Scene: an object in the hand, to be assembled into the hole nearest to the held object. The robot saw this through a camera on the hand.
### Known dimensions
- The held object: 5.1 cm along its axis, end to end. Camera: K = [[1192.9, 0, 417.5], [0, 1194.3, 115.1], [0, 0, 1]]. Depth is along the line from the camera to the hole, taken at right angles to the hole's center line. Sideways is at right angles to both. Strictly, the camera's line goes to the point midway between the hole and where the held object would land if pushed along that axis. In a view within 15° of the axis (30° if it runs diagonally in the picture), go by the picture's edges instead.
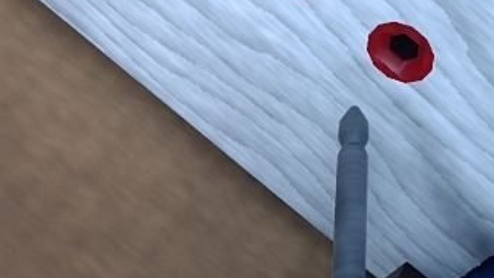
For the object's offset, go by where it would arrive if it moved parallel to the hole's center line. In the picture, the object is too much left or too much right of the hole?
Too much left
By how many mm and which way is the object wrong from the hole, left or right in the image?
1 mm left
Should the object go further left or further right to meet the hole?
right
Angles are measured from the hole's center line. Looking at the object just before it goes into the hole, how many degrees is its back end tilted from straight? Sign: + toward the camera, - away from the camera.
-2°
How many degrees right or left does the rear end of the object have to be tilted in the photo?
24° left.
